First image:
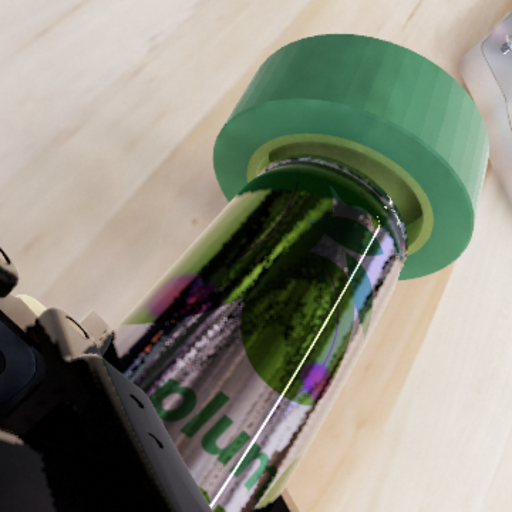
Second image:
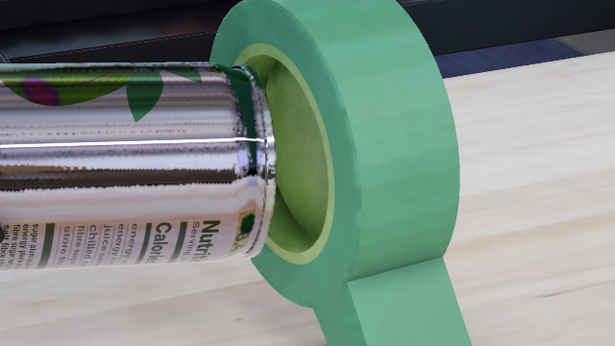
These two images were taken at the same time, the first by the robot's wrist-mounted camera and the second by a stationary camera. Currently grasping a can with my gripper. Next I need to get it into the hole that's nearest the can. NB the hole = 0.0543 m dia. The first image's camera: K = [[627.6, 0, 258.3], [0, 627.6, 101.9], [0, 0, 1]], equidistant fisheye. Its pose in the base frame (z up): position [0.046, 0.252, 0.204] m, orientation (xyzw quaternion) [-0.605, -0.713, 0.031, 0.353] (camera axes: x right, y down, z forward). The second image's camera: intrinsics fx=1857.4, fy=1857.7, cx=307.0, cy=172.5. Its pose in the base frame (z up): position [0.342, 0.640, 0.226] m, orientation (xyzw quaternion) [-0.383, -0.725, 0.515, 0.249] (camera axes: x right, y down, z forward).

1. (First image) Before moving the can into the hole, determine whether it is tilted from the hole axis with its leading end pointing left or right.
Right
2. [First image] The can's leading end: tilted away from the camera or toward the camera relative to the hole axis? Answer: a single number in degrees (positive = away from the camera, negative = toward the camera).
11
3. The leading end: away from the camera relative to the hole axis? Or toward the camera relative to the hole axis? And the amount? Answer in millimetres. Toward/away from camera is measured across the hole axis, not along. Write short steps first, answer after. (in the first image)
The first image: leading end at x=327, y=226, hole at x=337, y=204
The second image: leading end at x=248, y=161, hole at x=277, y=154
Let g be the gap along the axis, d the offset away from the first image's camera, and s the offset to the right in the first image
s ≈ -0.4 mm
In the first image it looks 7.1 mm out along the axis: 0.82 g + 0.58 d = 7.1
In the second image it looks 0.1 mm across the axis (down is positive): 1.0 d - 0.01 s = 0.1
Solving: g = 8.6 mm, d = 0.1 mm
Final answer: Away, 0.1 mm
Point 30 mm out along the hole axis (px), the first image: x=304, y=284
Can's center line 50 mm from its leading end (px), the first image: x=244, y=345
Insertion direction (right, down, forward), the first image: [0.38, -0.66, 0.65]
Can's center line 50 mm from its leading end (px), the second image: x=62, y=165
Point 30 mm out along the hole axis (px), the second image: x=176, y=176
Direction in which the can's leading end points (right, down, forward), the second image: [0.95, -0.03, 0.32]
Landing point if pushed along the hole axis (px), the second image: x=276, y=154
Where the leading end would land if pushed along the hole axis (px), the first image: x=336, y=204
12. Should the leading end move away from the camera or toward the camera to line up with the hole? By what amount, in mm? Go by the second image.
Toward, 0.4 mm
